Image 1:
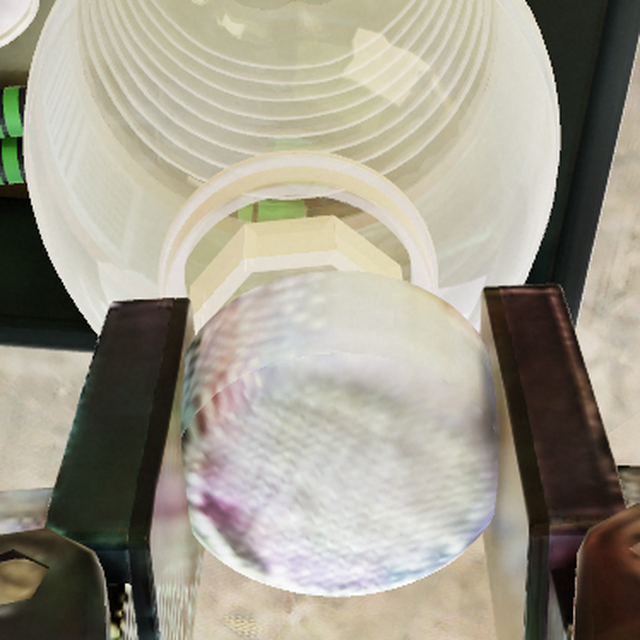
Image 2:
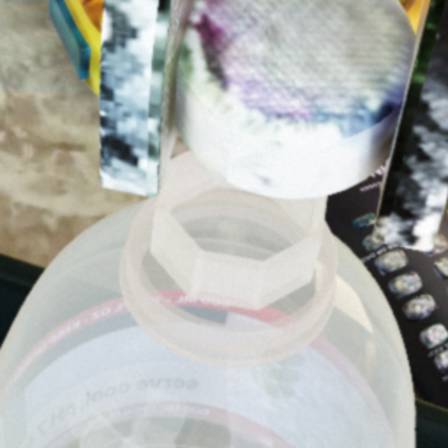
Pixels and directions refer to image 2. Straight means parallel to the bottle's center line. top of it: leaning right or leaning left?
left
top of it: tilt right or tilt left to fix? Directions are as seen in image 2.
right
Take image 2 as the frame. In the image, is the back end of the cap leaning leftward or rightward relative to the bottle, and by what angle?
Leftward, 2°
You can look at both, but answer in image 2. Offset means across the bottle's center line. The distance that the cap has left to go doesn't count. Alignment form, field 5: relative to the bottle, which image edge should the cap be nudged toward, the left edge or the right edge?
Left edge
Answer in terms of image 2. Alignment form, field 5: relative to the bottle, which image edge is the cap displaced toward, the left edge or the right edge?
Right edge
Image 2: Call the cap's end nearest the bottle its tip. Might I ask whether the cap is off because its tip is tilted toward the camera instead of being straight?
No
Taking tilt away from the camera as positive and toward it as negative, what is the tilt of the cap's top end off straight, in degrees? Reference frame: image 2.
-10°
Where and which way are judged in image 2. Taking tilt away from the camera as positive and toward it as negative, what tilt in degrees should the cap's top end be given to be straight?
+10°
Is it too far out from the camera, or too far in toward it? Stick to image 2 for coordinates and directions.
Too far out from the camera, 3 mm.
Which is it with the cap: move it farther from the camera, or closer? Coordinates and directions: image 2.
Move it closer to the camera, 3 mm.
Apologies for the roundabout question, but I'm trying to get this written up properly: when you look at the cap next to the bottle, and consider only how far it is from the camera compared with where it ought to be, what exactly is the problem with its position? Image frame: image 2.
It's too far from the camera
